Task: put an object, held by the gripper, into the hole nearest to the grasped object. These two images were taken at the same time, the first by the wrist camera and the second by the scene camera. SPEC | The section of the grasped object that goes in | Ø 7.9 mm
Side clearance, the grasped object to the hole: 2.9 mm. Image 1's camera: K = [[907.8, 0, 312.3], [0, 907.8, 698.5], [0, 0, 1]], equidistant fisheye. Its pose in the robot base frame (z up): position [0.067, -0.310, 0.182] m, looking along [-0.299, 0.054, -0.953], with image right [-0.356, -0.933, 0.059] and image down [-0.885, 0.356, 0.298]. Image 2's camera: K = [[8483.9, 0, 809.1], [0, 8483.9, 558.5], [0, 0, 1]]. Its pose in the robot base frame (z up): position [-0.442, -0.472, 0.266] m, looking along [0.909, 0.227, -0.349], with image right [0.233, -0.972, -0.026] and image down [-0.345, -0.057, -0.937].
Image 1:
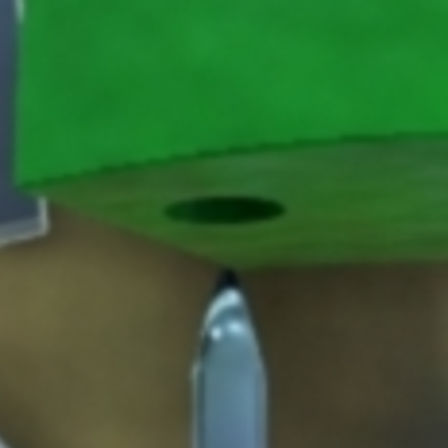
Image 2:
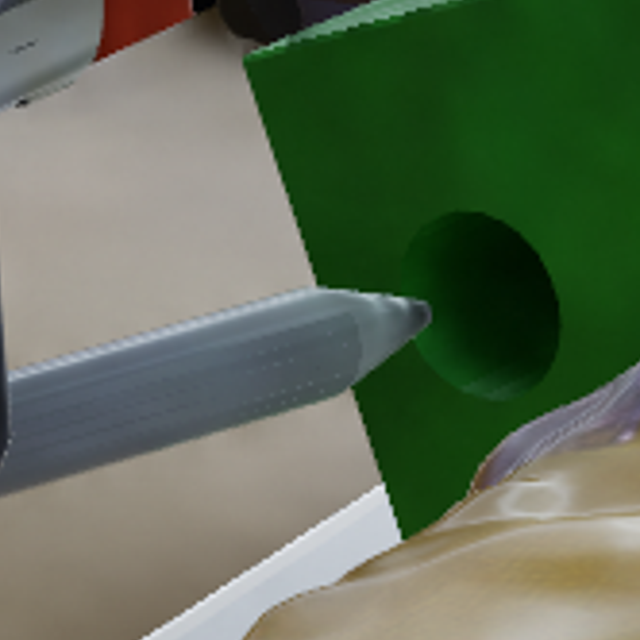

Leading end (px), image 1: (227, 270)
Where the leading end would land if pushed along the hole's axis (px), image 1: (227, 207)
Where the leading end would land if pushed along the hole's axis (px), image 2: (483, 283)
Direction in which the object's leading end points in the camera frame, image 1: [-0.02, -0.98, -0.19]
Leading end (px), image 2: (419, 313)
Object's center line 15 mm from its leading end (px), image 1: (229, 402)
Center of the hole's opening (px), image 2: (479, 305)
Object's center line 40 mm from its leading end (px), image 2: (55, 422)
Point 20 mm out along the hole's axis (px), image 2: (304, 388)
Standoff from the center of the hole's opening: 7.3 mm
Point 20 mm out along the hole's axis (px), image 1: (225, 383)
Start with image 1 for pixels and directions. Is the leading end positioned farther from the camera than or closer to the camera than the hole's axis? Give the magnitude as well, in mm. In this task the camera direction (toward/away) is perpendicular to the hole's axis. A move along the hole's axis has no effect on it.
Closer, 1.6 mm
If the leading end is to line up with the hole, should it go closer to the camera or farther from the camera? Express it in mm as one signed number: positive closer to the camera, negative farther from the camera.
-1.6
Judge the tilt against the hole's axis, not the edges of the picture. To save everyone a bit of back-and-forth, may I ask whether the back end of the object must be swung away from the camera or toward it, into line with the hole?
Away
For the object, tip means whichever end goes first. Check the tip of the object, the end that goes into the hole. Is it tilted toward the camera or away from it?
Away from it
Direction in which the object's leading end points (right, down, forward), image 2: [0.55, -0.20, 0.81]
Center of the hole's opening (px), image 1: (224, 211)
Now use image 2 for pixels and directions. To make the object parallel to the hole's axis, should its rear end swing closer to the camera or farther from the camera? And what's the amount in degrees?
Farther, 4°
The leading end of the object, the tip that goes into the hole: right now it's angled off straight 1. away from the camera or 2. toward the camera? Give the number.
1
